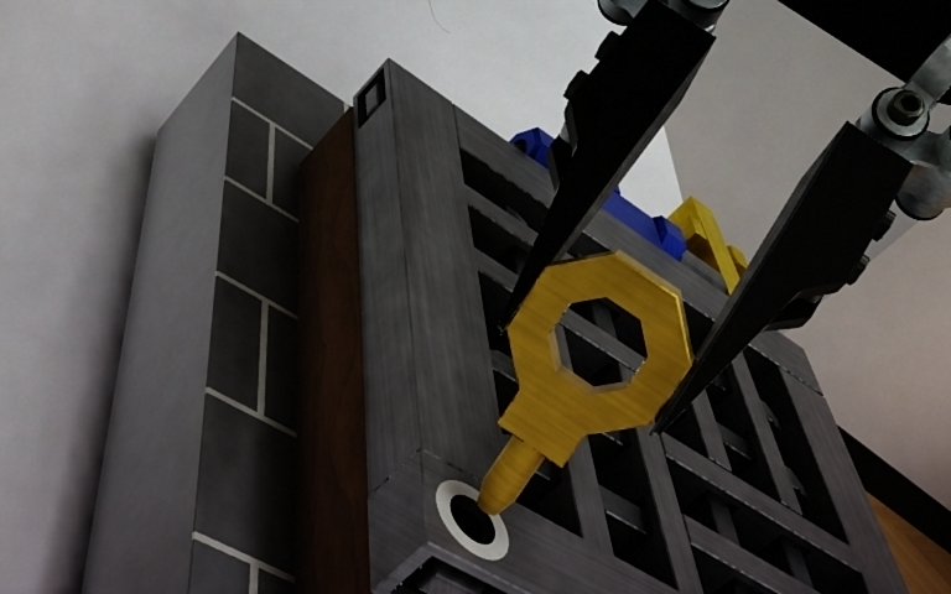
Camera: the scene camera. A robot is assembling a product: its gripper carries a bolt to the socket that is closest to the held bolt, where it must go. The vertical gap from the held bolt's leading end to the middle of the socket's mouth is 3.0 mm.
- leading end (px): (486, 509)
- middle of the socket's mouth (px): (472, 519)
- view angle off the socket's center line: 59°
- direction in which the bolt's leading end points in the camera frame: [-0.53, 0.81, 0.26]
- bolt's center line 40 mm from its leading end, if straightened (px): (667, 351)
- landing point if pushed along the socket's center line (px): (473, 519)
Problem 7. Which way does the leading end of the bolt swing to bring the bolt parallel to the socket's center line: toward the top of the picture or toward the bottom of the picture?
up
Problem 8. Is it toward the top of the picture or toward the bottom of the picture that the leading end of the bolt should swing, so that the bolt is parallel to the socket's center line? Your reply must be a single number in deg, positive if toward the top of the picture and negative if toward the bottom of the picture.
+14
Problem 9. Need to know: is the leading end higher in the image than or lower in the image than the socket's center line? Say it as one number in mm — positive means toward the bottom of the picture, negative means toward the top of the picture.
+0.2
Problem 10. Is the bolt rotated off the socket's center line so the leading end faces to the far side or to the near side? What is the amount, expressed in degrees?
near side, 8°
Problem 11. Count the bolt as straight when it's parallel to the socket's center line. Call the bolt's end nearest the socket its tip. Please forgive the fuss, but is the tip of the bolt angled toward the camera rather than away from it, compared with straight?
Yes
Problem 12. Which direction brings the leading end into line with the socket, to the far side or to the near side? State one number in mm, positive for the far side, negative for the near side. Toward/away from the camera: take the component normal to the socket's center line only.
-0.1
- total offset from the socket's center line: 0.2 mm
